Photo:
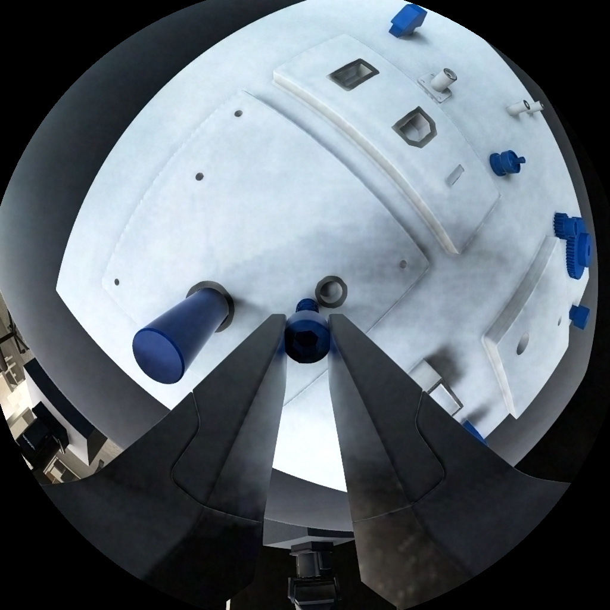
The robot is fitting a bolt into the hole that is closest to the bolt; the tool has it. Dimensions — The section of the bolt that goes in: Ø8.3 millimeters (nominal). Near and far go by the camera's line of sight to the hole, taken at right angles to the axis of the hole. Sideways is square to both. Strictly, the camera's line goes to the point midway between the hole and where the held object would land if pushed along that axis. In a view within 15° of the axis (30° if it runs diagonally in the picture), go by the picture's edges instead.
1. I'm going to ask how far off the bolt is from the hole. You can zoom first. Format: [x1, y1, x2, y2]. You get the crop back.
[260, 260, 370, 370]
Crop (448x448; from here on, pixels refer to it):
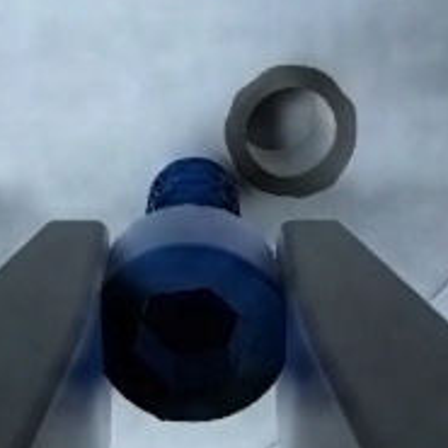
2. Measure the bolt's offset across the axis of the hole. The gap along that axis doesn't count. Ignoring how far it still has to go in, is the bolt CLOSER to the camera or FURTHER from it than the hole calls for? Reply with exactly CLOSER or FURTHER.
FURTHER
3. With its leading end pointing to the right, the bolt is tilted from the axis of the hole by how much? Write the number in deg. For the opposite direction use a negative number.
4
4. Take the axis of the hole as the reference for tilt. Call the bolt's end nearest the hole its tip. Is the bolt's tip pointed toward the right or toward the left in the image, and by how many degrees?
Toward the right, 4°
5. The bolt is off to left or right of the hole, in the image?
Left
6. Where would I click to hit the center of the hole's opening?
(292, 132)
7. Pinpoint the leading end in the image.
(193, 198)
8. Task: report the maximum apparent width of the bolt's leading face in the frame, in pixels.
90
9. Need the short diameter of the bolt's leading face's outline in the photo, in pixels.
84
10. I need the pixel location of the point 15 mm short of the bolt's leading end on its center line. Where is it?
(193, 259)
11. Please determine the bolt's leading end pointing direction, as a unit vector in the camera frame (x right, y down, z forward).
[0.01, -0.30, 0.95]
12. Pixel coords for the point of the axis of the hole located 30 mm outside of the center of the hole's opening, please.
(375, 248)
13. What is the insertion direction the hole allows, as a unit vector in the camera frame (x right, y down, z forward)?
[-0.06, -0.30, 0.95]
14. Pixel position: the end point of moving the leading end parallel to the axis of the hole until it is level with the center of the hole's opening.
(192, 191)
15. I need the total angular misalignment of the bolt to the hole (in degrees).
4
